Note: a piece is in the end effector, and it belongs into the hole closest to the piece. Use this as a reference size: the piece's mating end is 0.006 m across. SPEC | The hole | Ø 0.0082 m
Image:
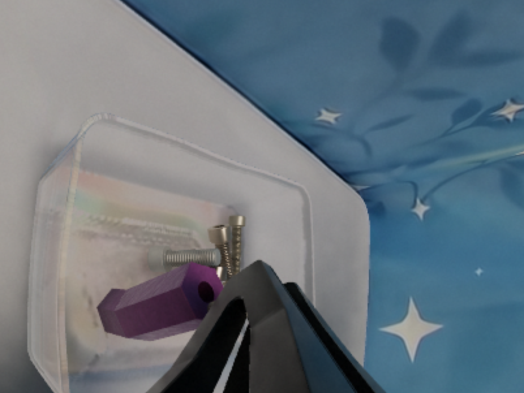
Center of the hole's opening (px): (206, 292)
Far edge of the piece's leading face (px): (219, 307)
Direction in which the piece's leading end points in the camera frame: [-0.65, 0.46, 0.61]
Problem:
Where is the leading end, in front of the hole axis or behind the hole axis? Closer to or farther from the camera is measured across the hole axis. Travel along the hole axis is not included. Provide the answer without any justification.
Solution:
In front
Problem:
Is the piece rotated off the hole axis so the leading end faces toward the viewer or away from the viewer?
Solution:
Away
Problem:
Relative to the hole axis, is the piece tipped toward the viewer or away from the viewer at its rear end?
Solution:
Toward
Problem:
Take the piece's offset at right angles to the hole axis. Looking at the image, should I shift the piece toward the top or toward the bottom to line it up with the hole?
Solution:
Shift it toward the top of the image.
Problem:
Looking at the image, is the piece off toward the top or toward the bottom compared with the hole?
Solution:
It's off toward the bottom of the image.
